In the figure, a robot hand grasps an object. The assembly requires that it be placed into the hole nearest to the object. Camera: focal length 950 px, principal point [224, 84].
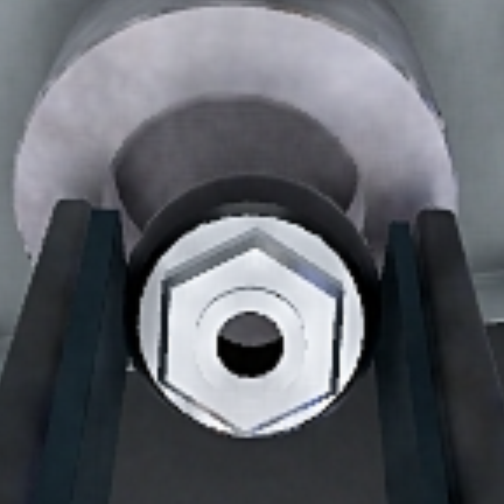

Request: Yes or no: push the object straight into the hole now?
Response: No. Swing the object's tail end 20.3 deg away from the camera, pivoting on its leading end. Move the object 3 mm left and 6 mm towards the camera. Then slide it straight in.
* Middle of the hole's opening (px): [233, 210]
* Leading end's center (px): [251, 297]
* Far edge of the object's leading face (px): [245, 420]
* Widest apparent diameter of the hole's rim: 261 px
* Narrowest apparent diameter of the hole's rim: 220 px
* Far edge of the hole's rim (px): [229, 315]
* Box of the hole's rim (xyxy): [102, 94, 363, 314]
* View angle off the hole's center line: 33.2 deg
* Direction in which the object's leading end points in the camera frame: [0.04, -0.09, 1.00]
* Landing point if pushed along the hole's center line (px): [252, 253]
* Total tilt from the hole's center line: 20.3 deg
